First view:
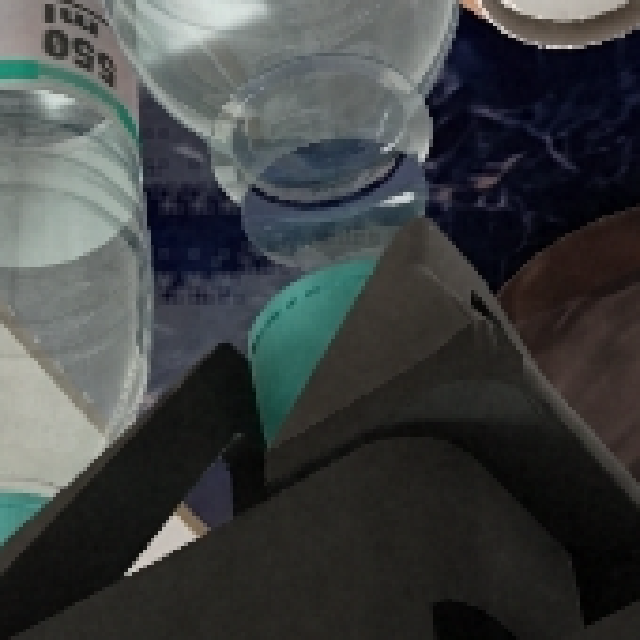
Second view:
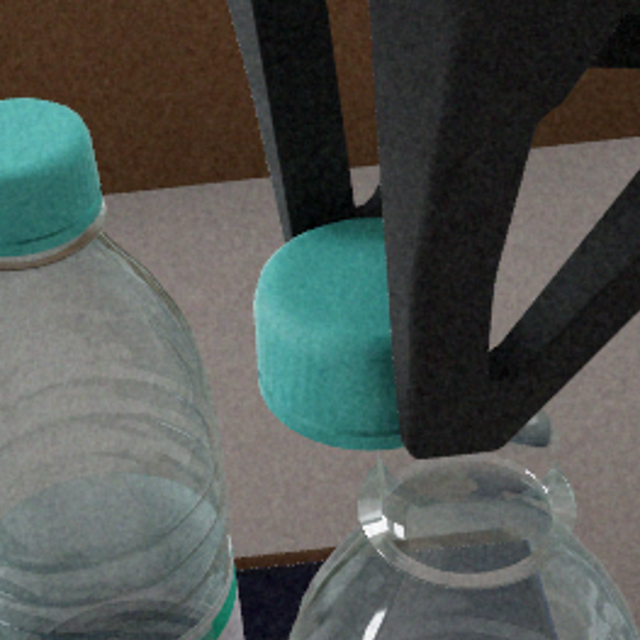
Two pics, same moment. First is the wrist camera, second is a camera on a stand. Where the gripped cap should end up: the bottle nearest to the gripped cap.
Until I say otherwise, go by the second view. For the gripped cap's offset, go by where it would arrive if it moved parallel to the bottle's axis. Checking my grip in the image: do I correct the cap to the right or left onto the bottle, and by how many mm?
Right, 13 mm

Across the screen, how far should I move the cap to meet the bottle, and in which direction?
13 mm to the right

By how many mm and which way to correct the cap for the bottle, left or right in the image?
13 mm right
